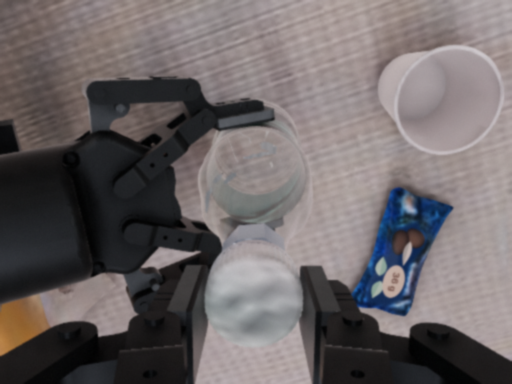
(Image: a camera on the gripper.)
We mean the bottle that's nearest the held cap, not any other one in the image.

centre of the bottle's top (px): [253, 267]
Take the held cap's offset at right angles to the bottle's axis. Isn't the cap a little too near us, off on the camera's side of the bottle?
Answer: Yes
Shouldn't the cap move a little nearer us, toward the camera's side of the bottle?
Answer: No
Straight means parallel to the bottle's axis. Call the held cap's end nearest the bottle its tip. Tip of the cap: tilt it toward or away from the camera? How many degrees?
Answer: Toward, 8.3°
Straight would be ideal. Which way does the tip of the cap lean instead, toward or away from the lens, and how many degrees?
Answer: Away from the lens, 8.3°
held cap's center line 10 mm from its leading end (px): [253, 294]
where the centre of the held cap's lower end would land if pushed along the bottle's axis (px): [254, 262]
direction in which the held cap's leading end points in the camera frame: [0.00, -0.19, 0.98]
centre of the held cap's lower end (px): [253, 282]
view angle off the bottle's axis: 28.6°
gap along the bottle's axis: 15.0 mm
